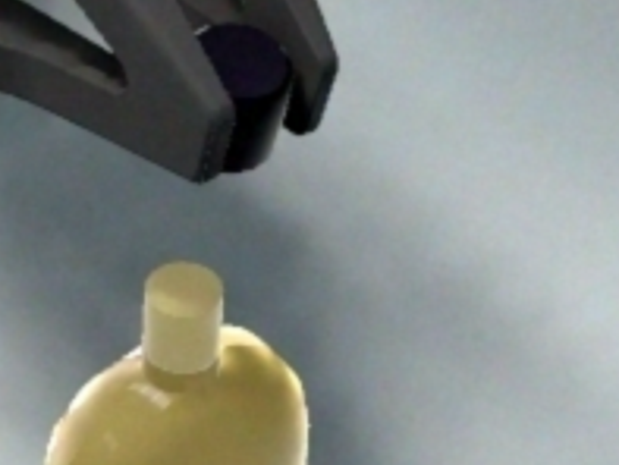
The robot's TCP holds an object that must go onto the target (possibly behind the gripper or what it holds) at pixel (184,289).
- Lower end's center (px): (221, 133)
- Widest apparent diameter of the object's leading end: 113 px
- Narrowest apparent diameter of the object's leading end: 83 px
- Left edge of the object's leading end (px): (165, 124)
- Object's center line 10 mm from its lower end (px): (233, 81)
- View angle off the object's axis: 43°
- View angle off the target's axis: 46°
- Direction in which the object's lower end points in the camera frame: [-0.18, 0.51, 0.84]
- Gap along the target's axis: 30.2 mm
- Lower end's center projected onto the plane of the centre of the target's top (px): (211, 293)
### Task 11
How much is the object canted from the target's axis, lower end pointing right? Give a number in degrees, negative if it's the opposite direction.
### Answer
-6
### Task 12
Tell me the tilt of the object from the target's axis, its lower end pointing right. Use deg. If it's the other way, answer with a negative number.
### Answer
-6
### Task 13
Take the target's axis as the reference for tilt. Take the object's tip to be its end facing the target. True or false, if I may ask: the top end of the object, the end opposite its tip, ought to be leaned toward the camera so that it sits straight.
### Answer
False
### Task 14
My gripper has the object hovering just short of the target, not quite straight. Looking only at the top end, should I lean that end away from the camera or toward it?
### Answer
Away from the camera.
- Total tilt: 10°
